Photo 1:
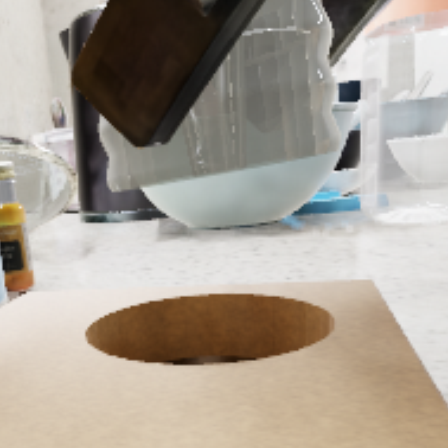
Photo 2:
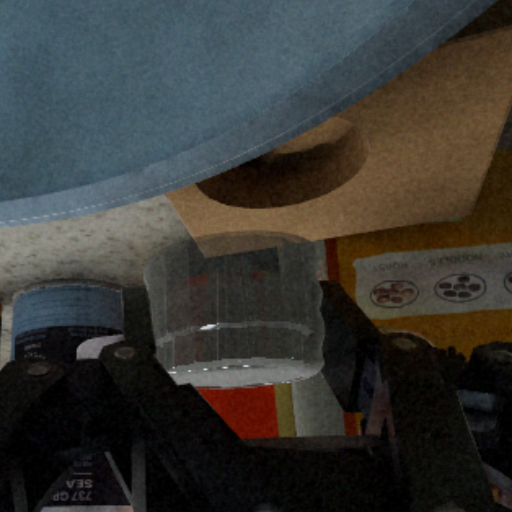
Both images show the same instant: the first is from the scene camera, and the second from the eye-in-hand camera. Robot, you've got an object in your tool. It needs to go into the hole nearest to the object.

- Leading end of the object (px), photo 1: [219, 173]
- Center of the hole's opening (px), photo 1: [205, 322]
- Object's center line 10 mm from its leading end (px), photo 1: [213, 126]
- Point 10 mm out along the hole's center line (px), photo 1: [202, 275]
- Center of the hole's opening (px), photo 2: [278, 167]
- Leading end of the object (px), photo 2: [228, 261]
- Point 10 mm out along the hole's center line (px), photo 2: [281, 196]
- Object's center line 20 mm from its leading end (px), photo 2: [233, 328]
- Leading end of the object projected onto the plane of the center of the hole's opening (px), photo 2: [222, 174]
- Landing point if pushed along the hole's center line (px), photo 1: [225, 302]
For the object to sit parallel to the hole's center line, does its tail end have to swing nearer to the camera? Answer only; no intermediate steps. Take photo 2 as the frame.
Yes
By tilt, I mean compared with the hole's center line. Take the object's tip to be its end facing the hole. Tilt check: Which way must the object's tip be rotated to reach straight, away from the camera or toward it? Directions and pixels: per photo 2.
The tip must be rotated 5° away from the camera.
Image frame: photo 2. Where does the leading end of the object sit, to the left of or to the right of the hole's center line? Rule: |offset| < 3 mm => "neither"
Left
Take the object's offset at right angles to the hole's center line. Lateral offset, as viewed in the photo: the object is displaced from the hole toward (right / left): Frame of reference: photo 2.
Left
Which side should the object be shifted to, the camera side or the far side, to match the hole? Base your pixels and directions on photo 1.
The camera side, 16 mm.
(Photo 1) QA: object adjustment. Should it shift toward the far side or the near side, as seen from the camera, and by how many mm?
Near side, 16 mm
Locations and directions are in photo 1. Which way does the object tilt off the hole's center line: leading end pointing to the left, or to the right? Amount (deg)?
Right, 5°
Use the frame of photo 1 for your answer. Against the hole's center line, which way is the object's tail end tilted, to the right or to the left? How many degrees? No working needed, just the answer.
Left, 5°
